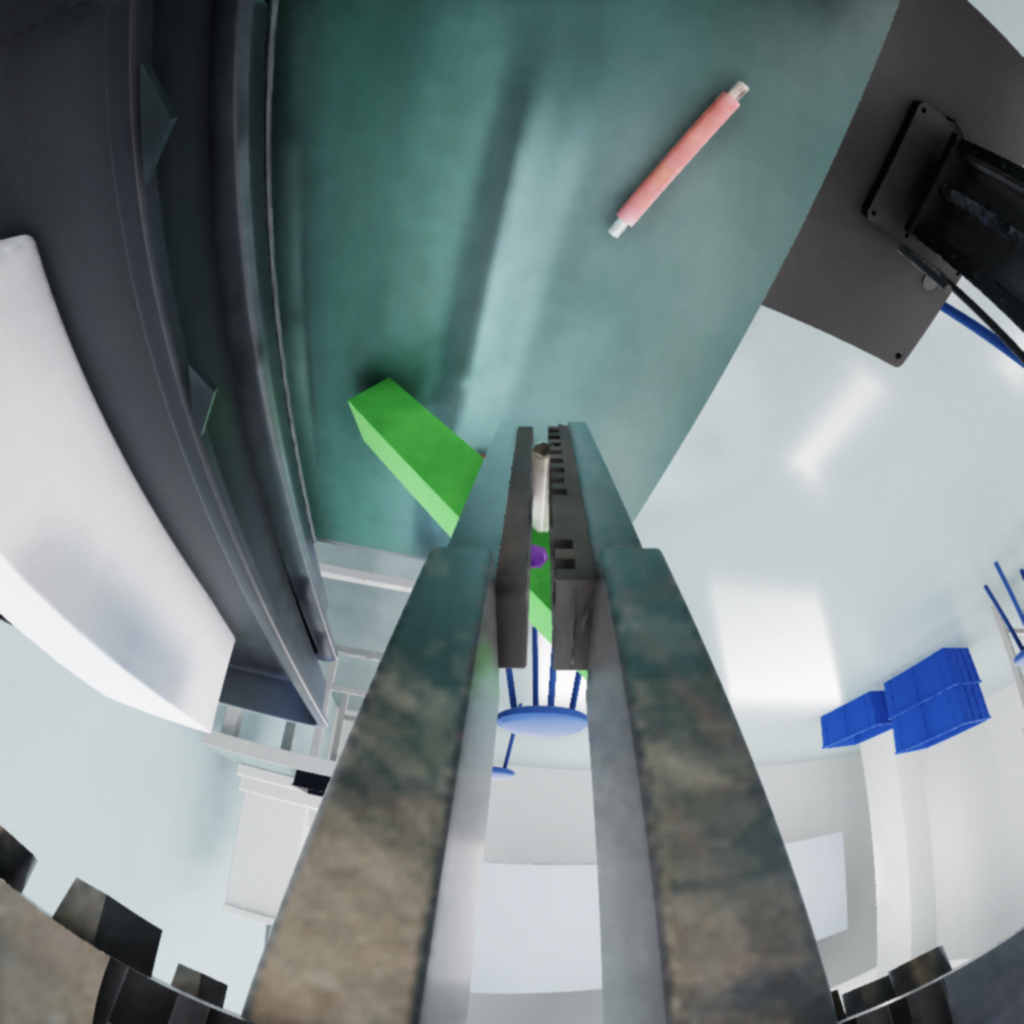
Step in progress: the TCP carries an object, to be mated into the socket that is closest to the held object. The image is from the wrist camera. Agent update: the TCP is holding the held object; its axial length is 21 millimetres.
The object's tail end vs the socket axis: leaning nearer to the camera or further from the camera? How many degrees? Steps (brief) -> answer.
If it were straight, the object would be seen about 38° from end-on
It's seen about 37° from end-on
Its tail end leans 38 - 37 = 1° nearer to the camera, so its leading end points further from the camera
=> Nearer, 1°
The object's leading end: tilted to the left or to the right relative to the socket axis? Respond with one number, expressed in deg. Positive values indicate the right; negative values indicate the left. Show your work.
Leading end at (542, 524)
20 mm back along its center line: (543, 453)
If it were straight, that would be at (535, 452)
The difference has a component of 7.5 px to the right
At about 5.89 px/mm, that's 7.5 / 5.89 = 1.3 mm
Its tail end leans asin(1.3 / 20) = 4° that way, so its leading end points to the left
=> -4
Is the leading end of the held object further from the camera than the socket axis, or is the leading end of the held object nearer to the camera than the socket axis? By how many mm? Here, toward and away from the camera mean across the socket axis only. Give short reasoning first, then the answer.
Leading end at (542, 524), socket at (533, 556)
Gap along the axis ≈ 5.9 mm
Pushed straight in, it lands at (543, 541)
Its miss has a component of 13.7 px further from the camera
Scale that way ≈ 3.94 px/mm
Offset = 13.7 / 3.94 = 3.5 mm
=> Further, 3.5 mm
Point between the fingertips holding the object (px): (542, 453)
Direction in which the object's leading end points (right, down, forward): [0.04, 0.62, 0.78]
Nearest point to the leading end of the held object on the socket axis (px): (531, 539)
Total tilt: 4°
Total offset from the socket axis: 4.2 mm
